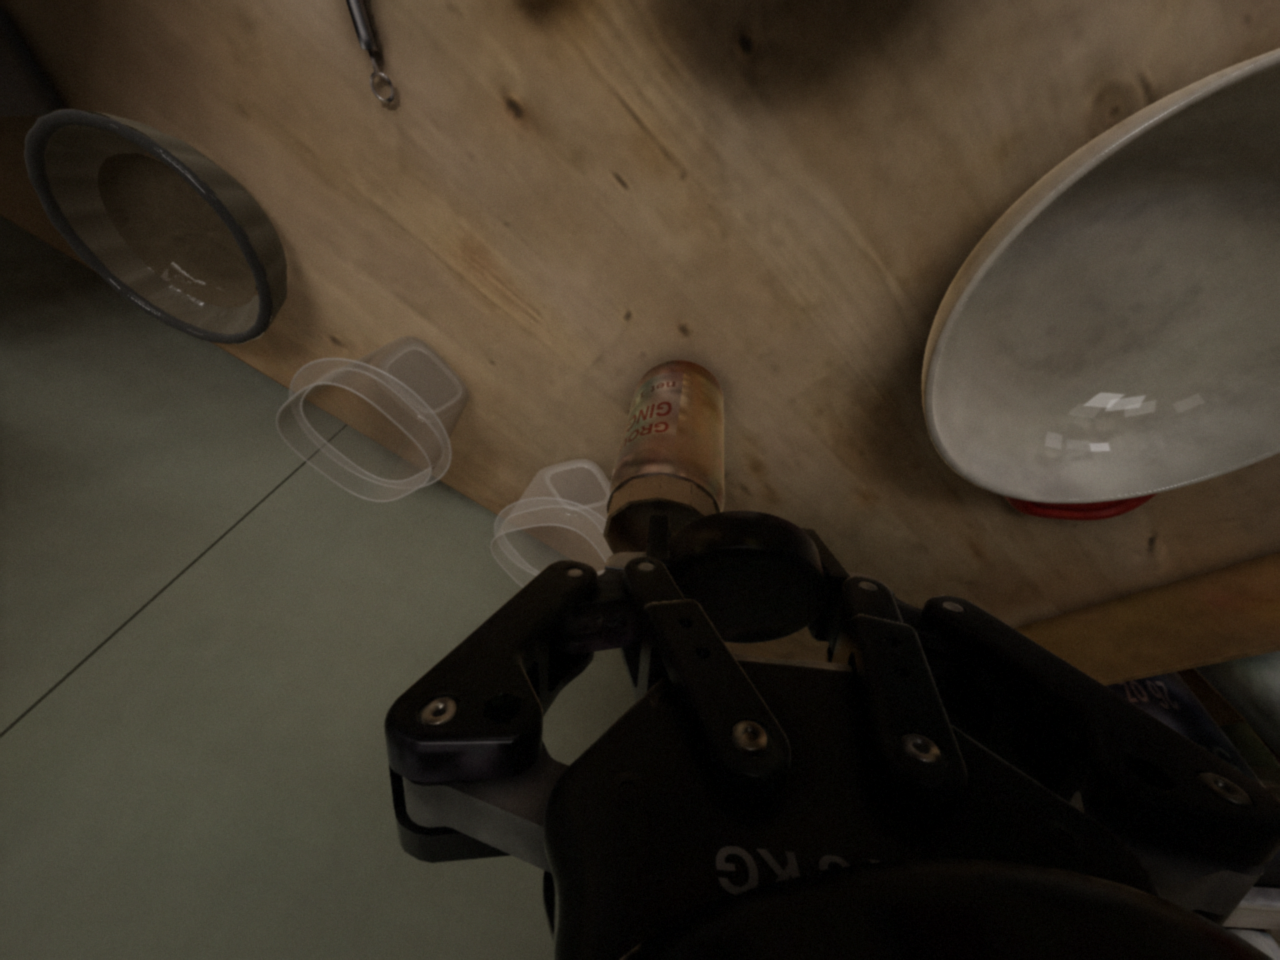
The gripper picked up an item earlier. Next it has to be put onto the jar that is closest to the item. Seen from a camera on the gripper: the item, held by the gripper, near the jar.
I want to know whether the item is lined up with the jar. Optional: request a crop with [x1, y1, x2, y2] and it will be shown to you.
[520, 320, 960, 760]
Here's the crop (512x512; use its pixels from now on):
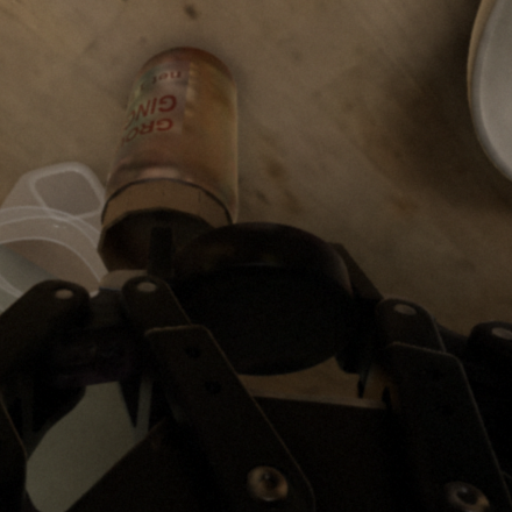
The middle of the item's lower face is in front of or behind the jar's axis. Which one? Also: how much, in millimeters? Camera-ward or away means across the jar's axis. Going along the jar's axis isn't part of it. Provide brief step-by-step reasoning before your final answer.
Leading end at [255, 282], jar at [163, 254]
Gap along the axis ≈ 15.9 mm
Pushed straight on, it lands at [252, 239]
Its miss has a component of 19.0 px toward the viewer
Scale that way ≈ 2.18 px/mm
Offset = 19.0 / 2.18 = 8.7 mm
So: in front, 8.7 mm
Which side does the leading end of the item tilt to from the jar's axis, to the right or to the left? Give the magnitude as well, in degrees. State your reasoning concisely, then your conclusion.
Leading end at [255, 282]
10 mm back along its center line: [257, 312]
If it were straight, that would be at [256, 313]
The difference has a component of 0.7 px to the right
At about 3.92 px/mm, that's 0.7 / 3.92 = 0.2 mm
Its back end leans asin(0.2 / 10) = 1° that way, so its leading end points to the left
So: left, 1°
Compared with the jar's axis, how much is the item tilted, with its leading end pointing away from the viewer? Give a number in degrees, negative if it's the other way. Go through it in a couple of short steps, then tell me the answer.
If it were straight, the item would be seen about 52° from end-on
It's seen about 52° from end-on
Its back end leans 52 - 52 = 0°
So: 0
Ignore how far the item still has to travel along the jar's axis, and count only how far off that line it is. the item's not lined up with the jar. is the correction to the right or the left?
to the left
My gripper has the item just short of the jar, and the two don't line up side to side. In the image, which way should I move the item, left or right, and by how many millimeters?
Left, 26.9 mm
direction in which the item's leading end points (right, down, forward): [0.11, -0.66, 0.75]
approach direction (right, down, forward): [0.12, -0.67, 0.74]
